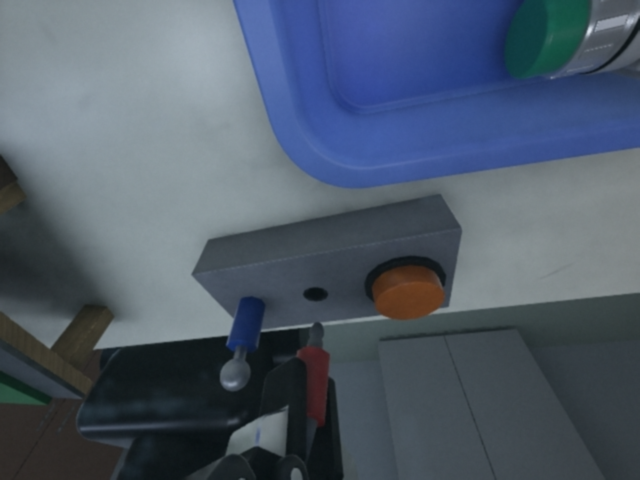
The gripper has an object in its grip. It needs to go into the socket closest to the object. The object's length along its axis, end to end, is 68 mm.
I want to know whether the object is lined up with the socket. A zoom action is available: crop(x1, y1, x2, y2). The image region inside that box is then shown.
crop(240, 270, 370, 400)
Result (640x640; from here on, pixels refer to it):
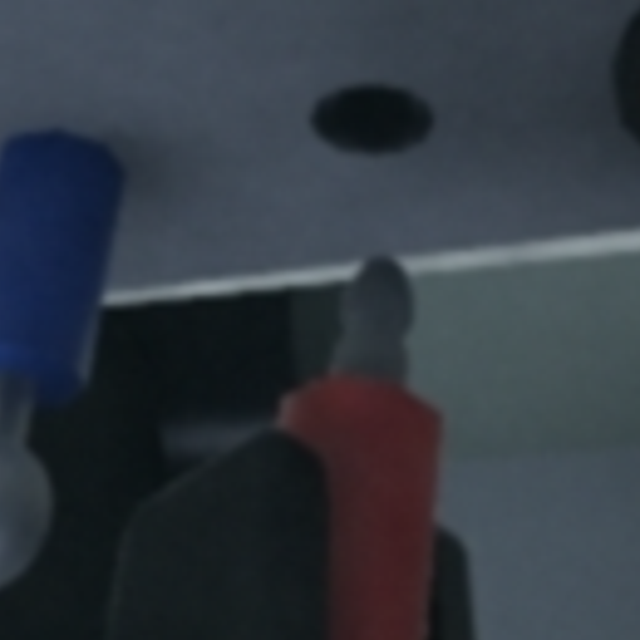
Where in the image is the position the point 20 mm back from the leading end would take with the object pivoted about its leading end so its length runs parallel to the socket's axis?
(380,454)
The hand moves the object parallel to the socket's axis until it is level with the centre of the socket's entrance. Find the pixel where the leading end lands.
(386,123)
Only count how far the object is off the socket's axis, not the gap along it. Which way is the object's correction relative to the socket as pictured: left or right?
Left
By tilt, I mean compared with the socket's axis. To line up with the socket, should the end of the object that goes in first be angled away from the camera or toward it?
toward
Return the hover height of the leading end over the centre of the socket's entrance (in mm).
19.3
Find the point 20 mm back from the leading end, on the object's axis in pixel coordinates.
(360,440)
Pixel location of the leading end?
(383,269)
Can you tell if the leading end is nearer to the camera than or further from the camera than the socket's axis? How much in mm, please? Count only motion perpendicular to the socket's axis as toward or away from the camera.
0.6 mm further
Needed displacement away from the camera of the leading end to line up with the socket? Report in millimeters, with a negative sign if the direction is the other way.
-0.6
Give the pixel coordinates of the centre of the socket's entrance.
(372,120)
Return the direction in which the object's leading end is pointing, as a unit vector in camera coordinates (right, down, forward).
[0.11, -0.58, 0.81]
